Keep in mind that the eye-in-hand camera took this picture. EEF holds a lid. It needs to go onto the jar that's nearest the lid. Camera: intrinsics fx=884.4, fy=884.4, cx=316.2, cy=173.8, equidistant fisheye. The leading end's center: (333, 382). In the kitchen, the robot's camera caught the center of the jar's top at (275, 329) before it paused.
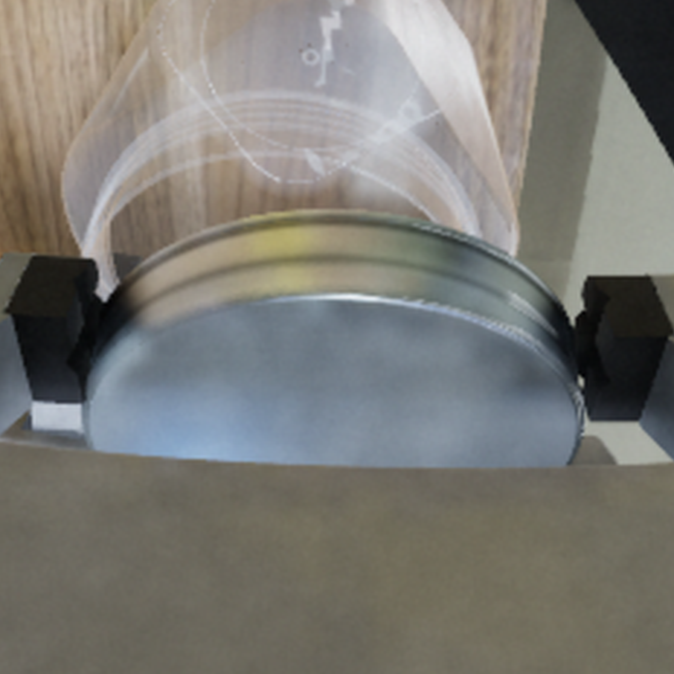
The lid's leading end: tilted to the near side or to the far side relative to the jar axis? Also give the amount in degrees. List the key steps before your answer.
If it were straight, the lid would be seen about 44° from end-on
It's seen about 55° from end-on
Its back end leans 55 - 44 = 11° to the far side, so its leading end points to the near side
Final answer: 11° to the near side
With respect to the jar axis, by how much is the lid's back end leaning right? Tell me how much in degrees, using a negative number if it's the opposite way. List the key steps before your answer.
Leading end at (333, 382)
10 mm back along its center line: (332, 431)
If it were straight, that would be at (331, 424)
The difference has a component of 1.9 px right
At about 6.06 px/mm, that's 1.9 / 6.06 = 0.3 mm
Its back end leans asin(0.3 / 10) = 2° that way, so its leading end points left
Final answer: +2
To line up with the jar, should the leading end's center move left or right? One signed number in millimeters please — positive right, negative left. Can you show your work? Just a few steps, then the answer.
Leading end at (333, 382), jar at (275, 329)
Gap along the axis ≈ 13.2 mm
Pushed straight on, it lands at (335, 333)
Its miss has a component of 60.4 px right
Scale that way ≈ 5.43 px/mm
Offset = 60.4 / 5.43 = 11.1 mm
Final answer: -11.1
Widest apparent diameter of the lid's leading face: 483 px
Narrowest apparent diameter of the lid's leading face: 288 px
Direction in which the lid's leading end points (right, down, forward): [0.03, -0.66, 0.75]
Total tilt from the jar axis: 10°
